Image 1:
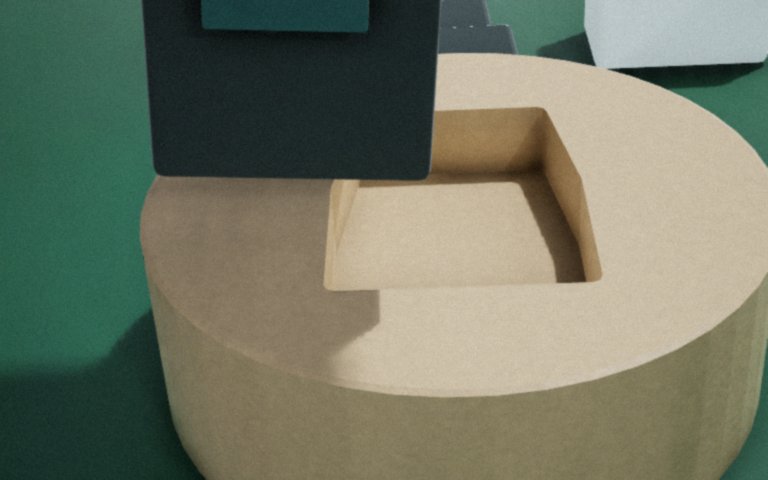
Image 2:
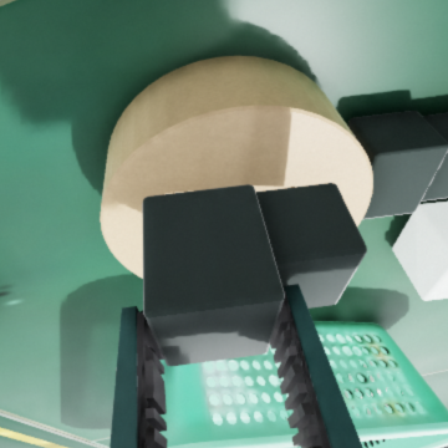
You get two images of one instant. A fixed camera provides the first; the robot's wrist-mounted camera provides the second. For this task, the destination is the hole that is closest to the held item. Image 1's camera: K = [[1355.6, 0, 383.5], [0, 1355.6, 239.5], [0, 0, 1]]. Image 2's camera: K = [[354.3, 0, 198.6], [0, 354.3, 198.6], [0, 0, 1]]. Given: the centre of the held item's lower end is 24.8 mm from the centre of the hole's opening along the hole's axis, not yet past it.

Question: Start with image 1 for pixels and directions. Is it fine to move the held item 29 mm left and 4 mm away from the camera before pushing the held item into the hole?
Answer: No. That move goes the wrong way. Swing the held item's back end 5° left, pivoting on its leading end. Shift the held item 29 mm right and 4 mm away from the camera. Then push it straight in.

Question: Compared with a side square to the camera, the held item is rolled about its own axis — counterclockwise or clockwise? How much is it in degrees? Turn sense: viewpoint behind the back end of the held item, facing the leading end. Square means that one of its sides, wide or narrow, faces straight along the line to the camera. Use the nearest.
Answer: 2° clockwise
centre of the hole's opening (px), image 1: (456, 189)
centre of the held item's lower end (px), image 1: (297, 95)
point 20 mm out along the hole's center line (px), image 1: (454, 99)
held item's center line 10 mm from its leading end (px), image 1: (297, 45)
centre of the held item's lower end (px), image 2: (239, 226)
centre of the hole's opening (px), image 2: (237, 224)
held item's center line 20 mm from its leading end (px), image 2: (250, 276)
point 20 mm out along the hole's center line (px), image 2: (246, 260)
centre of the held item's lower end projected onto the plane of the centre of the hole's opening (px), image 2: (228, 179)
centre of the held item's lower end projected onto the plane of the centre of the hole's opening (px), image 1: (307, 209)

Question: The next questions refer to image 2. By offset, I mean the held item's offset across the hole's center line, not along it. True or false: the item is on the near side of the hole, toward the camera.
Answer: True

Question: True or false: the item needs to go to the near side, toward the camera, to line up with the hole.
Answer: False
